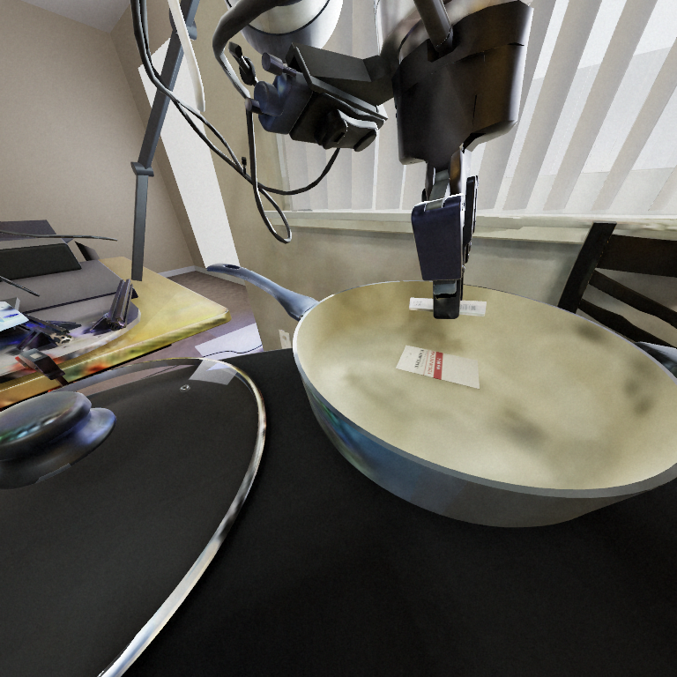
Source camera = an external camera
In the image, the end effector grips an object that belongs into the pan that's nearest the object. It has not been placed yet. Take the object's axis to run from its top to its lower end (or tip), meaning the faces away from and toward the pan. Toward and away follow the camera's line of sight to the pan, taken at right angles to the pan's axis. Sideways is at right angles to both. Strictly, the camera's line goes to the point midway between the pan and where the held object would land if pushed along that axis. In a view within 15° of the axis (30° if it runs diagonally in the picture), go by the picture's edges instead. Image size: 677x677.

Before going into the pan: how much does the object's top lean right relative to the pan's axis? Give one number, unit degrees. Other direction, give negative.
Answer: -6
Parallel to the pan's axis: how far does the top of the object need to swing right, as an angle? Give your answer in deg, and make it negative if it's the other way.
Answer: 6
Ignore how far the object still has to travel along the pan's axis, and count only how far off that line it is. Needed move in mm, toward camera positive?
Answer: 28.3 mm
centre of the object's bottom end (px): [443, 307]
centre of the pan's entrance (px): [444, 327]
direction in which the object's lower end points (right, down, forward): [0.13, 0.86, 0.49]
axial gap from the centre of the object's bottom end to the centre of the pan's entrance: 7.3 mm
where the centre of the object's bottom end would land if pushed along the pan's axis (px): [442, 313]
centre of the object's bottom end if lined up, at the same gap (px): [446, 320]
